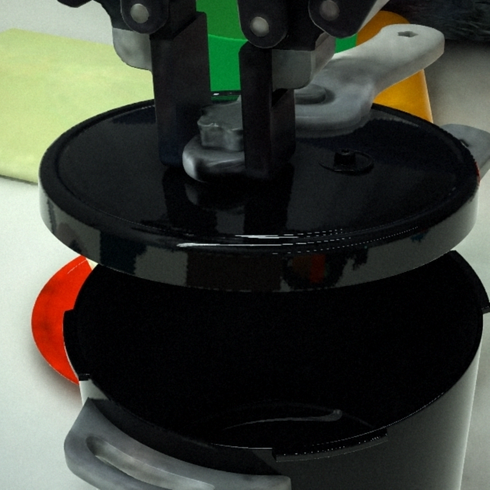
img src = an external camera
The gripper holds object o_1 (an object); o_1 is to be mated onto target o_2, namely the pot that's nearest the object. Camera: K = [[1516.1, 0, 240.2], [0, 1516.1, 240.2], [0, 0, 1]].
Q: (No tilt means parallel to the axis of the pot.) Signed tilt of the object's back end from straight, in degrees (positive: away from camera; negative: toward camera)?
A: +10°

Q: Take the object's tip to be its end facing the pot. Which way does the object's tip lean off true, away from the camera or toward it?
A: Toward

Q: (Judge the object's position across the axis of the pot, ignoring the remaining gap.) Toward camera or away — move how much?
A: 25.3 mm toward the camera.

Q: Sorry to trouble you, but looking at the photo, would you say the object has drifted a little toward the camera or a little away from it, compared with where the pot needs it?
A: away

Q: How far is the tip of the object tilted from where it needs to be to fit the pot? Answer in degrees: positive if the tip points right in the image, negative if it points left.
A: -2°

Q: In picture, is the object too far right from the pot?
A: No

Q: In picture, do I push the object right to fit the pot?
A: Yes

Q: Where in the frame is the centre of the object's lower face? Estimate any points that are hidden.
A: [258, 198]

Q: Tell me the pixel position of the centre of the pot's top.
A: [276, 309]

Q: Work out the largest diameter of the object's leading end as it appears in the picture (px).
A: 438 px

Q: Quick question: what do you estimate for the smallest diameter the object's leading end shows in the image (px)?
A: 170 px

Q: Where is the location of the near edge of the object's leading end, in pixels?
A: [260, 294]

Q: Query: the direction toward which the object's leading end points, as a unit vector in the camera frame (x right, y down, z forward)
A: [-0.01, 0.91, 0.41]

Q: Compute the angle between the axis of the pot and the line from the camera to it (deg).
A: 53°

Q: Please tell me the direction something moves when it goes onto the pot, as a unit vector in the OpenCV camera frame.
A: [0.03, 0.82, 0.57]

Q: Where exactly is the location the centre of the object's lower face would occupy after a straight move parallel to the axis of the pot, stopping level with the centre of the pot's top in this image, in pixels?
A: [259, 256]

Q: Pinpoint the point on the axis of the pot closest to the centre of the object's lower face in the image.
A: [275, 248]
